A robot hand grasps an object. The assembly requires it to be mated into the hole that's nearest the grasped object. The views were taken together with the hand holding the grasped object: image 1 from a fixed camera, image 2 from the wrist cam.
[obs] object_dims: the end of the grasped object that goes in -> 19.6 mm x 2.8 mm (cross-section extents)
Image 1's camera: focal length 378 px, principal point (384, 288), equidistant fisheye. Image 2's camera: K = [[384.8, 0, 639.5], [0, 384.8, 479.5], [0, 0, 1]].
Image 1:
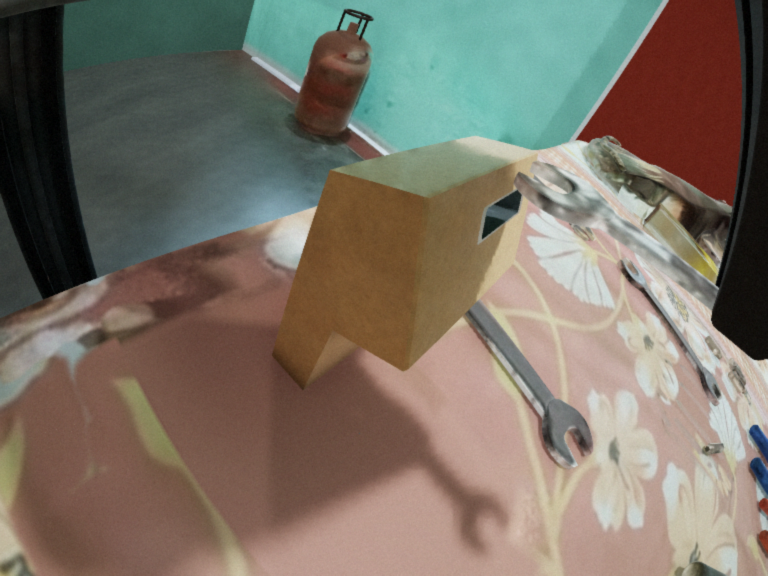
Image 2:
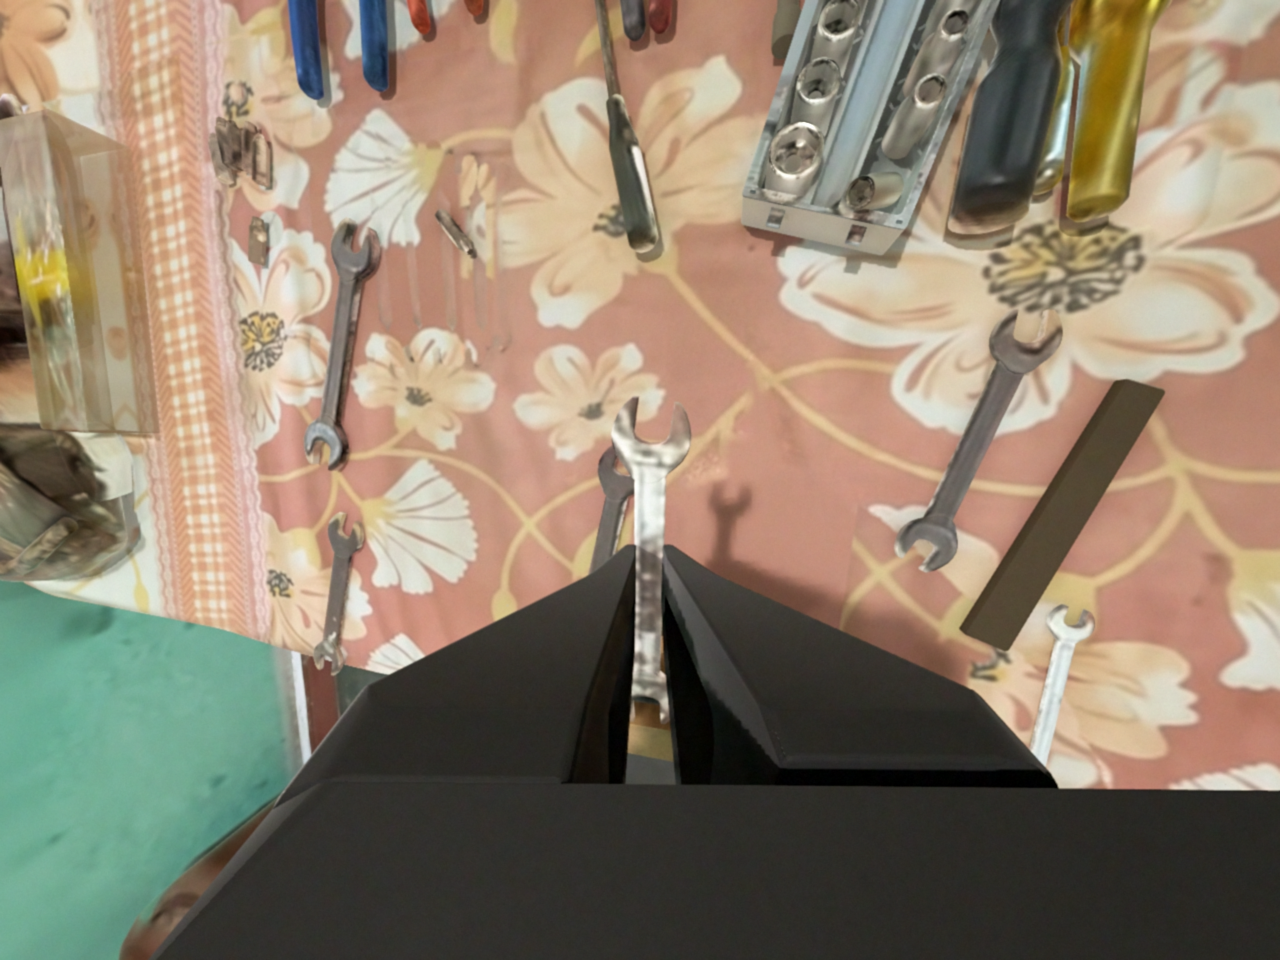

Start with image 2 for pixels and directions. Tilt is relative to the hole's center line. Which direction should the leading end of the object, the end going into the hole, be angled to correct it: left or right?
right
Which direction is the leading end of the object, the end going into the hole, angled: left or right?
left
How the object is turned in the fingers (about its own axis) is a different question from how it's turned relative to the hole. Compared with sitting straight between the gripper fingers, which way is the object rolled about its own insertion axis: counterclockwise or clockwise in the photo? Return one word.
clockwise
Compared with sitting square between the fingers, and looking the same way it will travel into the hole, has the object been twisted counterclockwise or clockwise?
clockwise
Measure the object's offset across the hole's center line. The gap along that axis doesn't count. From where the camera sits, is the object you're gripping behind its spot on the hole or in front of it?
In front
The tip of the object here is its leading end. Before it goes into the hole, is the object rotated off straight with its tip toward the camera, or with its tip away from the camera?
It's rotated with its tip toward the camera.
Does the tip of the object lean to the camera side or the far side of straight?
It leans to the camera side, by 9.3°.
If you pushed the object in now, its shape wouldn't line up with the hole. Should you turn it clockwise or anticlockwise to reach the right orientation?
Turn it clockwise.
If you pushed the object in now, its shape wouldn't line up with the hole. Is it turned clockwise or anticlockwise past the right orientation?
It's turned anticlockwise past it.
